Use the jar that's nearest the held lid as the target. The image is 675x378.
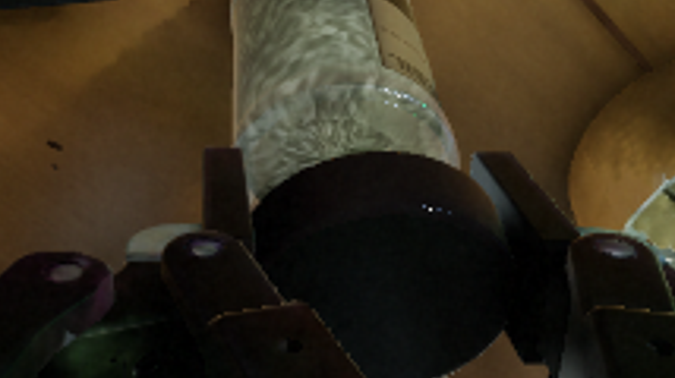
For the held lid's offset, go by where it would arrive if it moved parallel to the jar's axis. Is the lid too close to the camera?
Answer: Yes.
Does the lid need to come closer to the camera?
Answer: No.
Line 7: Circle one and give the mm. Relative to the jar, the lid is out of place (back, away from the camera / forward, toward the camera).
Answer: Forward, toward the camera, 2.5 mm
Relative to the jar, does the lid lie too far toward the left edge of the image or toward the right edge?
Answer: It lies too far toward the right edge.
